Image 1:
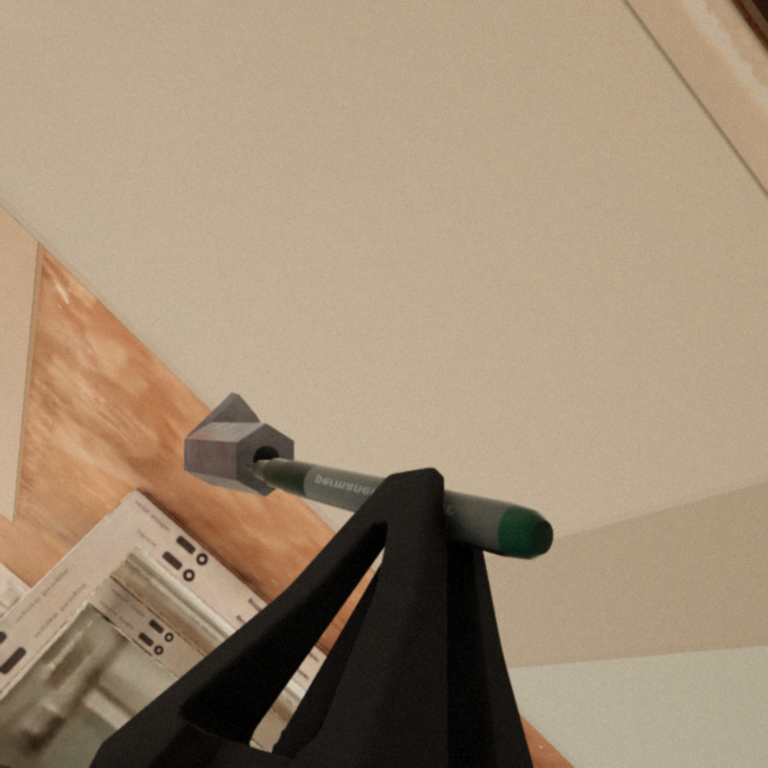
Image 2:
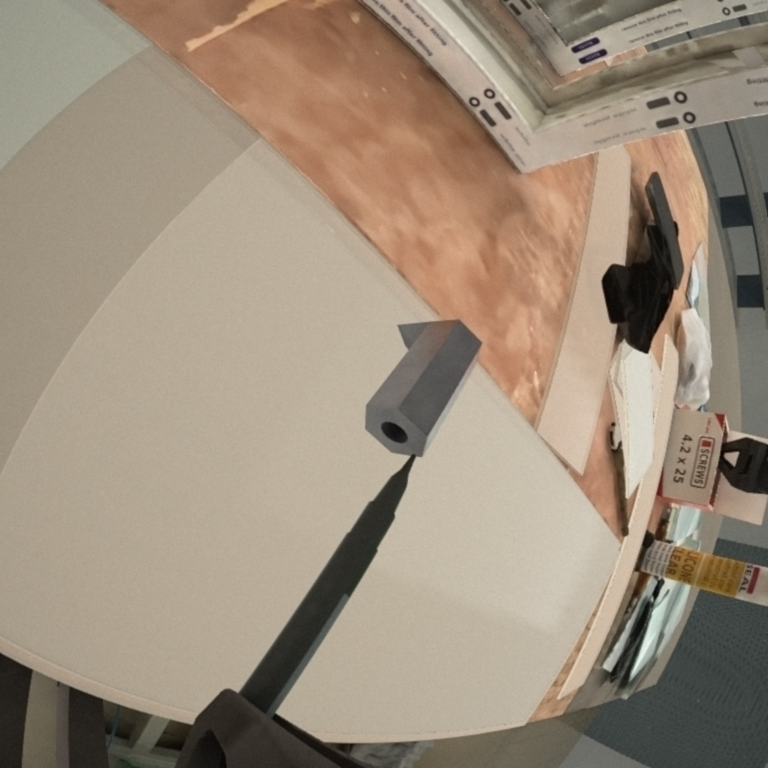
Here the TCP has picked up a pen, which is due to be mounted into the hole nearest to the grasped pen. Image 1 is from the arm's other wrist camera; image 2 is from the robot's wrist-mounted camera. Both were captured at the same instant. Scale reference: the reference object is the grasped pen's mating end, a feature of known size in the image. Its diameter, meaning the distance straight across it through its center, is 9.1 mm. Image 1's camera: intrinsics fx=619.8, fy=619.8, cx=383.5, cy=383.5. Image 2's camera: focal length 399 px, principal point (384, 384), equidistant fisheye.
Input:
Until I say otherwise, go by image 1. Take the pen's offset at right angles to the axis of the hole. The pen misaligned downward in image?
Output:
Yes
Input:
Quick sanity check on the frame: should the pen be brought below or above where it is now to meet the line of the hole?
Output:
Above
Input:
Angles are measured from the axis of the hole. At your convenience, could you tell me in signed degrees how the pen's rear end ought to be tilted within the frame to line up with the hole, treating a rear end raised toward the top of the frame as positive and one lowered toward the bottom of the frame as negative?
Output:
+2.4°
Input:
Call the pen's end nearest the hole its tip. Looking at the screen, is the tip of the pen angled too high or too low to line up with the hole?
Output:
Too high
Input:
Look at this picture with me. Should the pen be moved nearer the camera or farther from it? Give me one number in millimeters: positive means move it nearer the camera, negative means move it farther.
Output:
-10 mm
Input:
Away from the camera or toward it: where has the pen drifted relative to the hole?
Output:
Toward it
